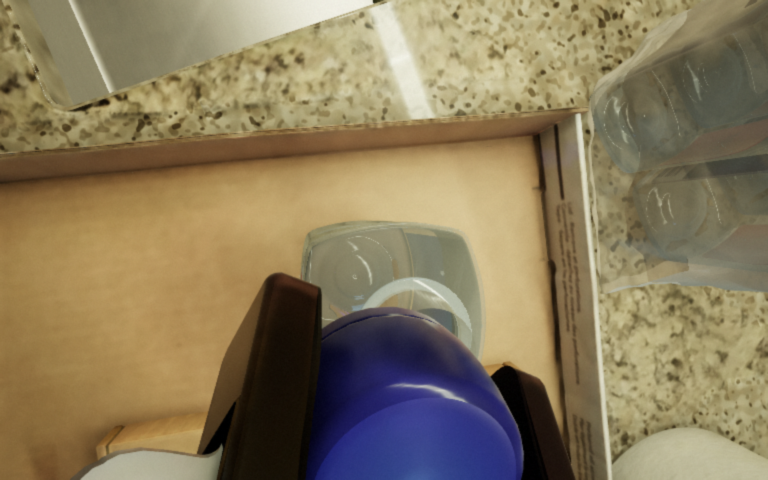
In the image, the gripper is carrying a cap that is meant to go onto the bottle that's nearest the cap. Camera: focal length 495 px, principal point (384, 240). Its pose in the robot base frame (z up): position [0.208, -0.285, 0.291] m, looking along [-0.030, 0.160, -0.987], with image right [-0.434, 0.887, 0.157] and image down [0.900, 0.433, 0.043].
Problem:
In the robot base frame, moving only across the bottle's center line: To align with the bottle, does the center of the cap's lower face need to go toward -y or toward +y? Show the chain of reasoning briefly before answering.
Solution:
Move to the right ≈ 18.1 mm, along [-0.44, 0.90, 0.00]
Move toward the bottom of the picture ≈ 5.0 mm, along [0.90, 0.44, 0.00]
y: 18.1 × 0.9 + 5.0 × 0.44 = 18.5 mm
=> +y

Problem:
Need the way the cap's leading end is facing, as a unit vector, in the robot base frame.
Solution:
[-0.15, -0.16, -0.98]

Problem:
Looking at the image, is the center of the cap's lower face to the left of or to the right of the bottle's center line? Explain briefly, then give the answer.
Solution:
Leading end at (377, 392), bottle at (430, 356)
Gap along the axis ≈ 36.3 mm
Pushed straight on, it lands at (354, 338)
Its miss has a component of 75.8 px to the left
Scale that way ≈ 4.2 px/mm
Offset = 75.8 / 4.2 = 18.0 mm
=> Left

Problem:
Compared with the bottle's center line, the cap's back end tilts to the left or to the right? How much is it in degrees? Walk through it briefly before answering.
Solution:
Leading end at (377, 392)
10 mm back along its center line: (392, 430)
If it were straight, that would be at (387, 417)
The difference has a component of 5.3 px to the right
At about 7.06 px/mm, that's 5.3 / 7.06 = 0.8 mm
Its back end leans asin(0.8 / 10) = 5° that way, so its leading end points to the left
=> Right, 5°

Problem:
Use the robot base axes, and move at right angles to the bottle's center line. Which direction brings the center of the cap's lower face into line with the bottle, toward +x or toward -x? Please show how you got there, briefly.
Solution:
Move to the right ≈ 18.1 mm, along [-0.44, 0.90, 0.00]
Move toward the bottom of the picture ≈ 5.0 mm, along [0.90, 0.44, 0.00]
x: 18.1 × -0.44 + 5.0 × 0.9 = -3.5 mm
=> -x

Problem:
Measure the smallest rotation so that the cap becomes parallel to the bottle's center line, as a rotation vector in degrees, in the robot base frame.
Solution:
[9, -9, 0]

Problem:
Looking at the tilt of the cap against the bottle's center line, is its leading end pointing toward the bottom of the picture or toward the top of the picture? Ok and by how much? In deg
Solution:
Up, 12°

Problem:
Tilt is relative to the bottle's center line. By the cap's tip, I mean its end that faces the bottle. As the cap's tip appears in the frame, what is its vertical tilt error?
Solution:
Tip tilted up

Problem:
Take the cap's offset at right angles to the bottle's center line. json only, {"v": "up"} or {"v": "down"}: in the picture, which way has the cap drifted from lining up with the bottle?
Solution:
{"v": "up"}

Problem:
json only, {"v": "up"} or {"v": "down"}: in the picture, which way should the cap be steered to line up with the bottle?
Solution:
{"v": "down"}
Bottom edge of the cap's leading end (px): (373, 473)
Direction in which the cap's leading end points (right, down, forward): [-0.23, -0.25, 0.94]
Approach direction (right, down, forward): [-0.16, -0.04, 0.99]
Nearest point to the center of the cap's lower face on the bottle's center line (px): (485, 416)
